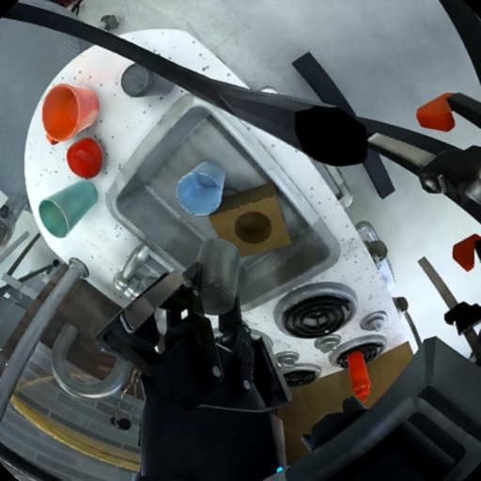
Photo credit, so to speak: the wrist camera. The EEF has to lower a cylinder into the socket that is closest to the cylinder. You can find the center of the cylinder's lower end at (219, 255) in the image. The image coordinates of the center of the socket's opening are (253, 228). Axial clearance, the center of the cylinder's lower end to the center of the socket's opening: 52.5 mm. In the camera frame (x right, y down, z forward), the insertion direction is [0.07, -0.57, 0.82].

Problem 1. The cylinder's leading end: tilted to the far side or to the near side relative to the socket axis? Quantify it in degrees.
1 degree to the near side
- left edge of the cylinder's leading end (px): (199, 252)
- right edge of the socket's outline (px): (271, 231)
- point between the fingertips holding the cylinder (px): (211, 283)
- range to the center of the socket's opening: 27.2 cm
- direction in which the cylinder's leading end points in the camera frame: [0.08, -0.58, 0.81]
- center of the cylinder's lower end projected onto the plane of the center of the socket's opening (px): (226, 228)
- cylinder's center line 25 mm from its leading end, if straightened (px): (216, 271)
